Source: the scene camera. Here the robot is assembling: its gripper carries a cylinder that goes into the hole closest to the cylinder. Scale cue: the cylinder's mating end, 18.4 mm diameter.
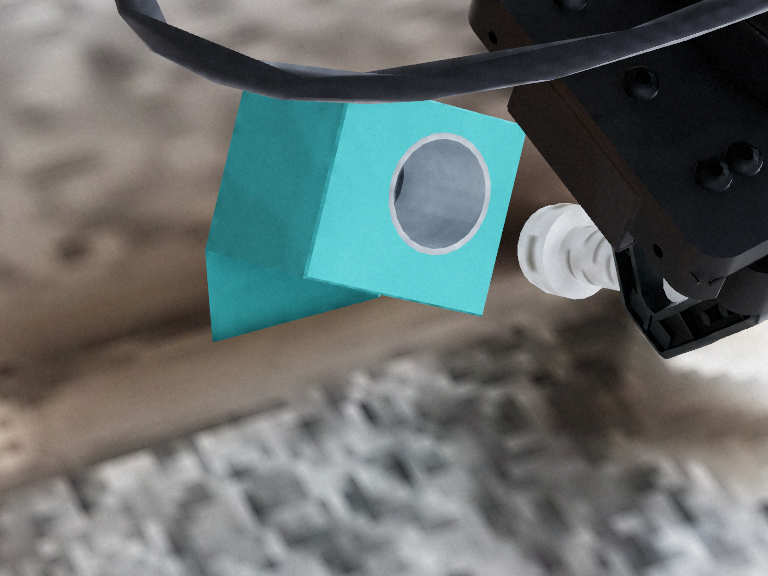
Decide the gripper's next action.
Move the cylinder 5.5 mm up in the image and 5.7 mm closer to the camera. Then guide it straight in.
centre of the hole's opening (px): (440, 194)
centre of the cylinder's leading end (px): (550, 246)
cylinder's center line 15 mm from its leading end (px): (596, 255)
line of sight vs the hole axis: 35.2°
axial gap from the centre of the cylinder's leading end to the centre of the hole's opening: 33.3 mm
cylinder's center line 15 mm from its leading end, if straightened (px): (595, 257)
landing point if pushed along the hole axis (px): (456, 224)
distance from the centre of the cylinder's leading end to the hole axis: 7.9 mm
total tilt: 1.2°
